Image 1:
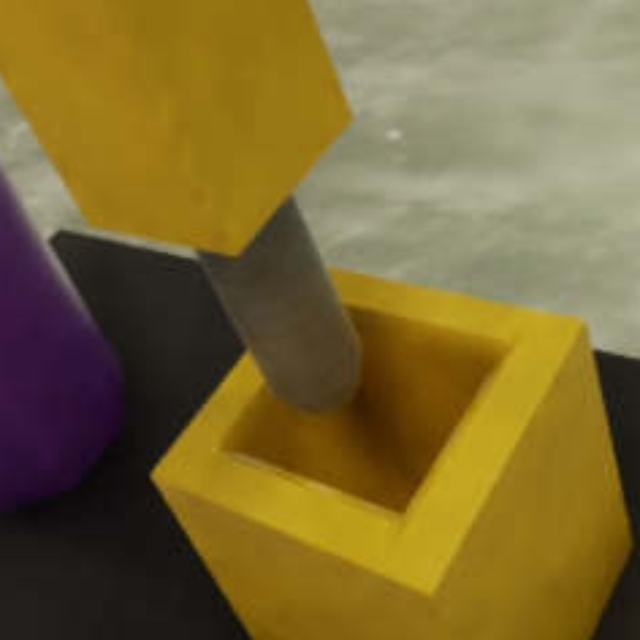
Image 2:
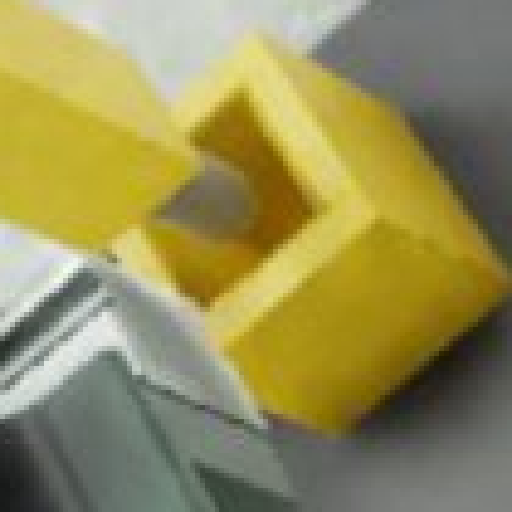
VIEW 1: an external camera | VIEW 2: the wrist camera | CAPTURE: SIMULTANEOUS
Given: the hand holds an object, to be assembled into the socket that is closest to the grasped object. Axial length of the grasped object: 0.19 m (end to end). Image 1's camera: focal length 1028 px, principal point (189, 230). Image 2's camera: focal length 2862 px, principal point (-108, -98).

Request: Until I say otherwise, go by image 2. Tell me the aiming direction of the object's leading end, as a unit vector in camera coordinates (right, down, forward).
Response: [0.58, 0.31, 0.75]
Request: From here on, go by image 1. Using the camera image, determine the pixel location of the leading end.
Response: (325, 388)
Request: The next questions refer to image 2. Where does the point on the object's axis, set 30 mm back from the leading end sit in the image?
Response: (71, 137)
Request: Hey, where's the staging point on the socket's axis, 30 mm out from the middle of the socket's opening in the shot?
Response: (51, 122)
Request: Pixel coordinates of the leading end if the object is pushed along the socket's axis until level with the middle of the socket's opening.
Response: (238, 214)
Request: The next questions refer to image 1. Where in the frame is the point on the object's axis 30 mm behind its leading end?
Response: (172, 79)
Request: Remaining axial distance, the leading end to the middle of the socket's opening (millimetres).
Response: 1 mm
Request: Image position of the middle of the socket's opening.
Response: (361, 398)
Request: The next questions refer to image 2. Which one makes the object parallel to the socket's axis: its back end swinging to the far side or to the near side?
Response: Far side
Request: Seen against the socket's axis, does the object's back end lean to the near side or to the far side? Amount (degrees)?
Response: Near side, 2 deg
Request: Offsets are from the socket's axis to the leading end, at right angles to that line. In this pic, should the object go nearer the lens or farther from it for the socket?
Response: Farther
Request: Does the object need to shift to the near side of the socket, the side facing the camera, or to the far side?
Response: far
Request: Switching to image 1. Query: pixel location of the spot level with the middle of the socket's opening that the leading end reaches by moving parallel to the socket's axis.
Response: (330, 398)
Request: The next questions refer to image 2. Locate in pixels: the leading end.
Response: (231, 211)
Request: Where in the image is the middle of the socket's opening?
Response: (220, 201)
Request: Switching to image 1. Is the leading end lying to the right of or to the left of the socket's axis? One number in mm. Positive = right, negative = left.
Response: -2
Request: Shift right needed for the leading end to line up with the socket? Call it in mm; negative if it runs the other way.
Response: +2
